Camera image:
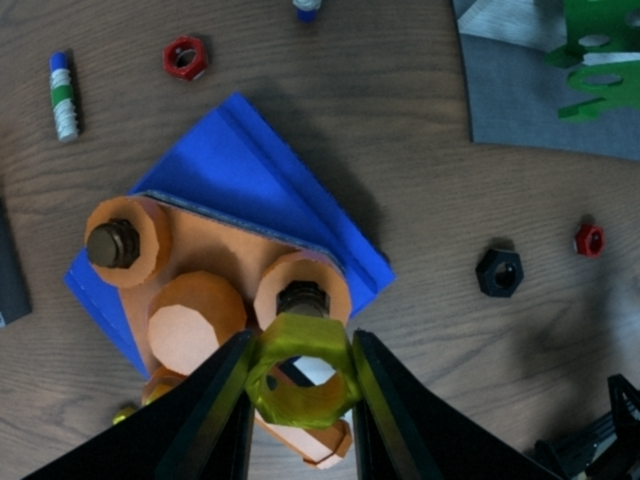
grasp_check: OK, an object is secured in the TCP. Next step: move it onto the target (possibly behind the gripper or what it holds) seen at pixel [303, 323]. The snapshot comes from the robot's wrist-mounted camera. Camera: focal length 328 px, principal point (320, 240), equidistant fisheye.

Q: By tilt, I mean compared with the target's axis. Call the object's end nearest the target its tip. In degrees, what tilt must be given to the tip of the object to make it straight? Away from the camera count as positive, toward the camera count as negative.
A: +6°
